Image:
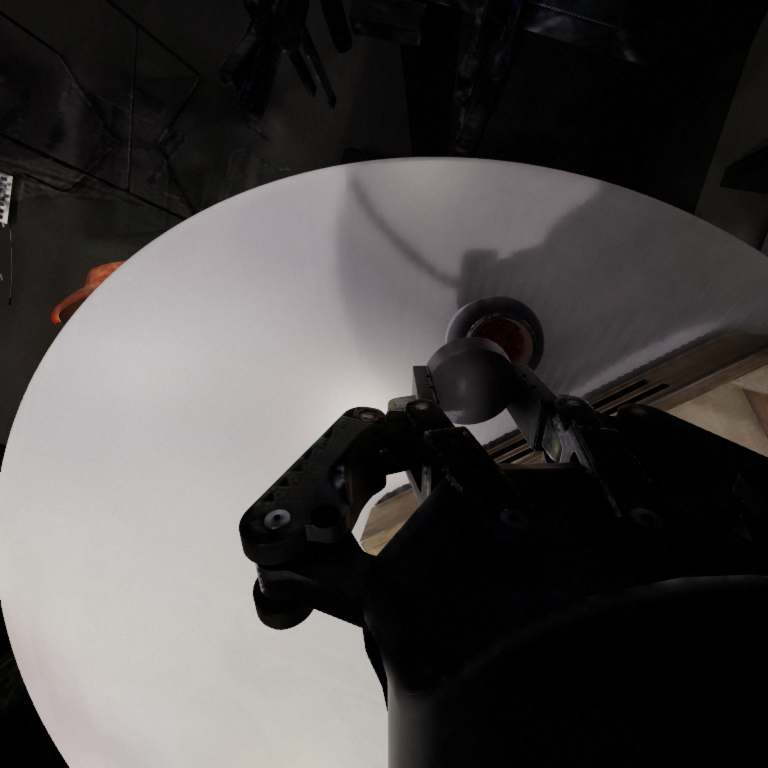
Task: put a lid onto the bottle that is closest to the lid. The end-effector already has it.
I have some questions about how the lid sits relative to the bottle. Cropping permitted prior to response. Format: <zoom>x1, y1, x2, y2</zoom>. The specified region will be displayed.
<zoom>360, 300, 590, 530</zoom>
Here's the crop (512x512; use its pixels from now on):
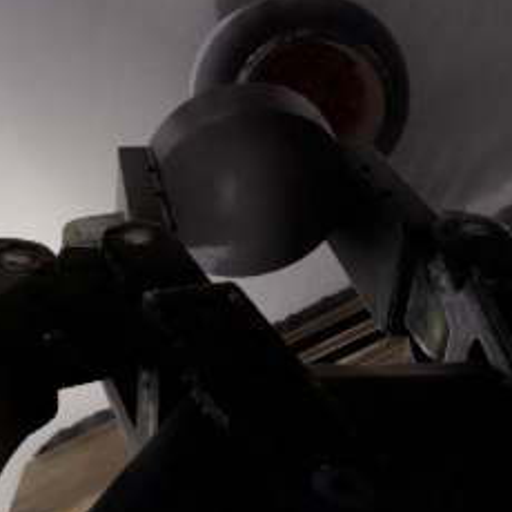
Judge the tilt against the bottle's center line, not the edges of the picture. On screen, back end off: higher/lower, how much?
Lower, 22°
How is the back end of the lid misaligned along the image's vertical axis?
Tilted down
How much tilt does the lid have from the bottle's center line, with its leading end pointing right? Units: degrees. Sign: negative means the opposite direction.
-8
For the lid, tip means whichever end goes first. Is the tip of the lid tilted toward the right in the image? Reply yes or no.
no
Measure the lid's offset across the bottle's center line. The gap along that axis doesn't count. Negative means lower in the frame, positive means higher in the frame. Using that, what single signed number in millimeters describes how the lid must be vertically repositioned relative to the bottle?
+10.4 mm
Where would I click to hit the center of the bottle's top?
(315, 108)
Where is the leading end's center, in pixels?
(237, 170)
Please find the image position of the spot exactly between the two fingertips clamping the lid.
(237, 189)
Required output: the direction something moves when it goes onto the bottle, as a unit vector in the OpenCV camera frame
[0.15, -0.18, 0.97]
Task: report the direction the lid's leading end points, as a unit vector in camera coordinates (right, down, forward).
[-0.01, -0.53, 0.85]
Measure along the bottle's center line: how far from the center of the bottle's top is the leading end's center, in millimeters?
Hard to tell from nearly end-on: roughly 25 to 46 mm. A look from the side would settle it.
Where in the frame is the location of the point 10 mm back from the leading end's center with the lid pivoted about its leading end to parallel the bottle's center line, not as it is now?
(240, 178)
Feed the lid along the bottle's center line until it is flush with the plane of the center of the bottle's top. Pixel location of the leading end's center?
(229, 150)
